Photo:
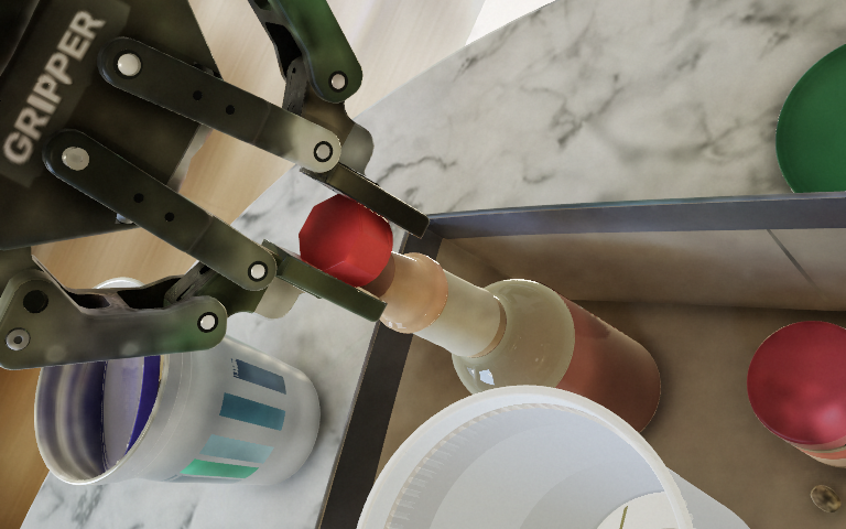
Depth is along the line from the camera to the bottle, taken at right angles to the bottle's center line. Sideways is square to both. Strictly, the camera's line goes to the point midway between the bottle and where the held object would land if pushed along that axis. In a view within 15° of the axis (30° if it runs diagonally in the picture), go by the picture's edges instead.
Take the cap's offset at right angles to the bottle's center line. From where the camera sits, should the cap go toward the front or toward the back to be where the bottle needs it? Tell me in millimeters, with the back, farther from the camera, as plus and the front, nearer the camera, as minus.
+3.2 mm
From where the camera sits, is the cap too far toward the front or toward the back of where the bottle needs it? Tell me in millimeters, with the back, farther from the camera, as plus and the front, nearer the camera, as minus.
-3.2 mm
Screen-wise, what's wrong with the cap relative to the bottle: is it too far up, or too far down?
It's too far up on the screen.
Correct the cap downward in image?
Yes
